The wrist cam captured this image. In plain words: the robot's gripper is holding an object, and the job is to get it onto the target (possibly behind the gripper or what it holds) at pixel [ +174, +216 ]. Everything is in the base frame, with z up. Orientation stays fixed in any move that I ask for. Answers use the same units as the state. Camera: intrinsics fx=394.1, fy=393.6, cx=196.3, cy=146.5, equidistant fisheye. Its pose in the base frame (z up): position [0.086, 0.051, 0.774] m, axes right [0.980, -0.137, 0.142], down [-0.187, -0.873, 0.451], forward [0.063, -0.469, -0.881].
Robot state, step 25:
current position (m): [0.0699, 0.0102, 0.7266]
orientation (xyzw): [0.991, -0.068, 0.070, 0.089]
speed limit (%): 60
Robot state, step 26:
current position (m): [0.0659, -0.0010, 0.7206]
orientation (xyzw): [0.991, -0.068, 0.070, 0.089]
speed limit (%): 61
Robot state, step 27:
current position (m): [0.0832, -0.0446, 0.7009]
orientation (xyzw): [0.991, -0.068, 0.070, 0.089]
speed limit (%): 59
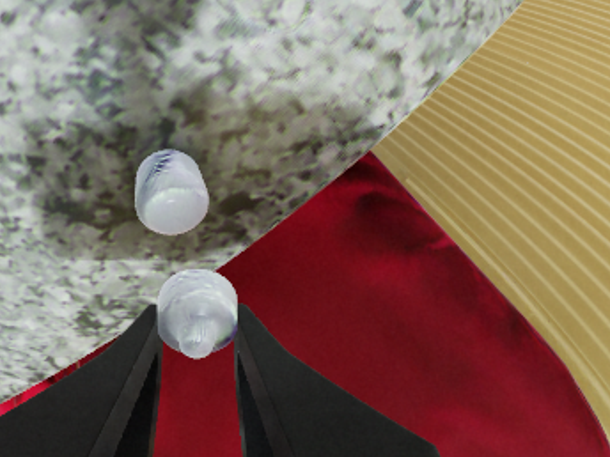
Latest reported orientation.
[0.991, -0.068, 0.070, 0.089]
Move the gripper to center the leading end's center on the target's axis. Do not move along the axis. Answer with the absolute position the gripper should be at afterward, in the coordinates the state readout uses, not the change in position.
[0.0803, -0.0462, 0.7009]
